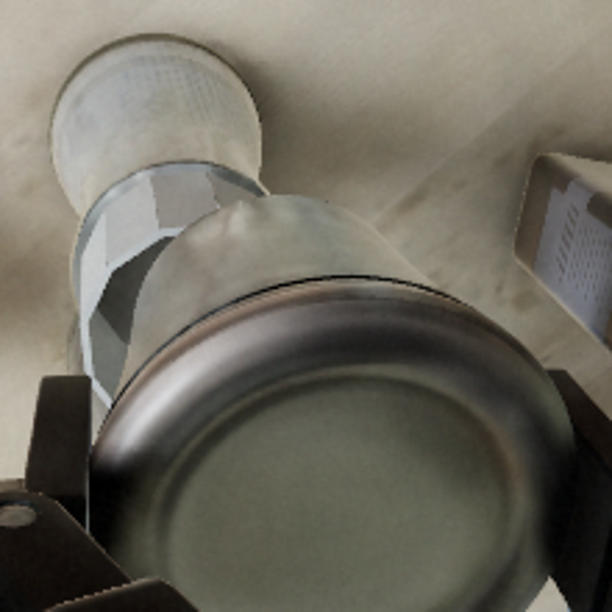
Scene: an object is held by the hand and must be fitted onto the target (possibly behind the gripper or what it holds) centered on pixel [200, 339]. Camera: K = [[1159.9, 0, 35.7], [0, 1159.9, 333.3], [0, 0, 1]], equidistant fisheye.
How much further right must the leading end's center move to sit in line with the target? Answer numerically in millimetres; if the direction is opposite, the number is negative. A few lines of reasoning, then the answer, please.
Leading end at (275, 328), target at (200, 339)
Gap along the axis ≈ 7.6 mm
Pushed straight on, it lands at (269, 312)
Its miss has a component of 73.3 px right
Scale that way ≈ 5.68 px/mm
Offset = 73.3 / 5.68 = 12.9 mm
Answer: -12.9
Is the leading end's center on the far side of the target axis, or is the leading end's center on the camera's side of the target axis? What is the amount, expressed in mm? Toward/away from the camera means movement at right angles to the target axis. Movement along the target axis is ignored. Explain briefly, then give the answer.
Leading end at (275, 328), target at (200, 339)
Gap along the axis ≈ 7.6 mm
Pushed straight on, it lands at (269, 312)
Its miss has a component of 6.0 px towards the camera
Scale that way ≈ 5.27 px/mm
Offset = 6.0 / 5.27 = 1.1 mm
Answer: 1.1 mm to the camera's side
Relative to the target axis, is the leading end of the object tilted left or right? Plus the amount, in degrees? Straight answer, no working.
1° right
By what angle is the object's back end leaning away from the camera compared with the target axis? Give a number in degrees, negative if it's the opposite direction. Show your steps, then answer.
If it were straight, the object would be seen about 23° from end-on
It's seen about 27° from end-on
Its back end leans 27 - 23 = 4° away from the camera, so its leading end points towards the camera
Answer: 4
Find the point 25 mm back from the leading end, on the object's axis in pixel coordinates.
(298, 399)
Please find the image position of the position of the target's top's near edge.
(165, 228)
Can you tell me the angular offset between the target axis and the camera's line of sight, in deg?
23
